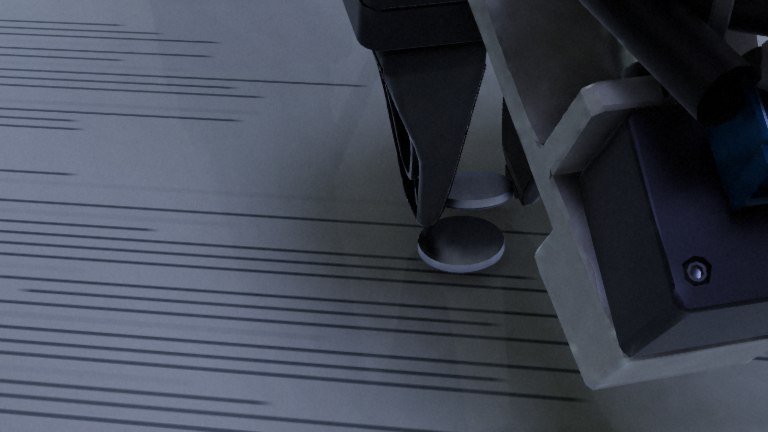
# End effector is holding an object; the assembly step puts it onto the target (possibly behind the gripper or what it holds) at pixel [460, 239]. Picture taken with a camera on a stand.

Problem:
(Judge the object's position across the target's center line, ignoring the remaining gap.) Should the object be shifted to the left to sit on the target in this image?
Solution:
Yes
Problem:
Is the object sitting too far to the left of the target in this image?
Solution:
No
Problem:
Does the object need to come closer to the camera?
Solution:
Yes.
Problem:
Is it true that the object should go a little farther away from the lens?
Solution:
No
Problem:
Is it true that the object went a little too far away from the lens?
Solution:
Yes
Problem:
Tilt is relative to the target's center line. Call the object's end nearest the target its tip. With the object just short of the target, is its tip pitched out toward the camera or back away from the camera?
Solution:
Out toward the camera
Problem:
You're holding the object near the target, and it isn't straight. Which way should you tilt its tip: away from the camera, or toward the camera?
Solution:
away
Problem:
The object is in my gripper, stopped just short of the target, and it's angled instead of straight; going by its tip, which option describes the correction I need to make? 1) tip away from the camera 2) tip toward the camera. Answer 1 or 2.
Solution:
1
